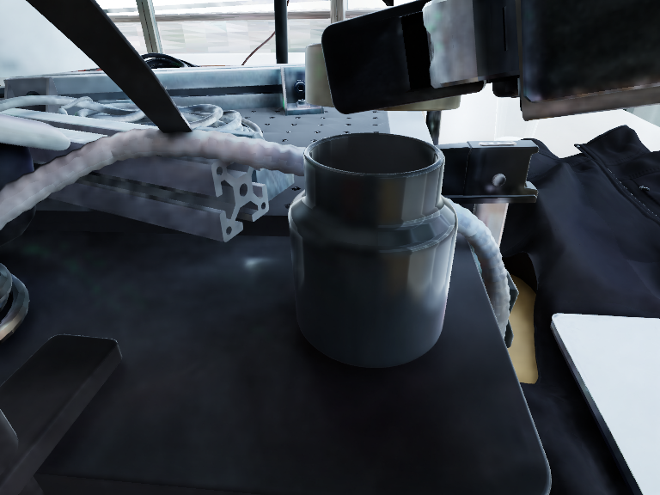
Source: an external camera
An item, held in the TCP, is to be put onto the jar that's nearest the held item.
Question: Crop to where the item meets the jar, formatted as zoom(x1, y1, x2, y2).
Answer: zoom(250, 30, 520, 300)
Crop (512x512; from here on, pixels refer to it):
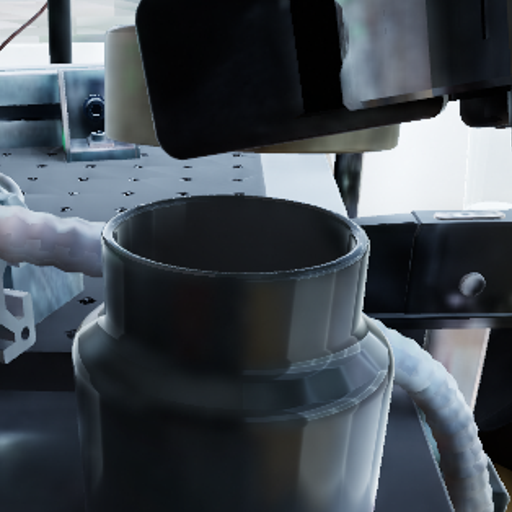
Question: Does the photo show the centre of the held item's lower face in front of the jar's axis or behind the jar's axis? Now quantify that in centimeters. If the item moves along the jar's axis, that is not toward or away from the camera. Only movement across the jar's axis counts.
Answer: Behind, 0.5 cm
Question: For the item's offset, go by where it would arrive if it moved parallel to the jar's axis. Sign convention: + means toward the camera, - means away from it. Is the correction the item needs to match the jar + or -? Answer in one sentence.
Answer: The correction is +.
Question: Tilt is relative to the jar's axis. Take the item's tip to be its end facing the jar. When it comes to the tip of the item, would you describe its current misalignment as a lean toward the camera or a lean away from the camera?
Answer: Toward
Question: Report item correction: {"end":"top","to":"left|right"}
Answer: {"end":"top","to":"left"}
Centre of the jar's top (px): (232,227)
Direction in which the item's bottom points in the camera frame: [-0.02, 0.92, 0.39]
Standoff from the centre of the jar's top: 1.3 cm
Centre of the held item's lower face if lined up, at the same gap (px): (234,148)
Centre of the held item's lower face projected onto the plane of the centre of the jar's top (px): (244,218)
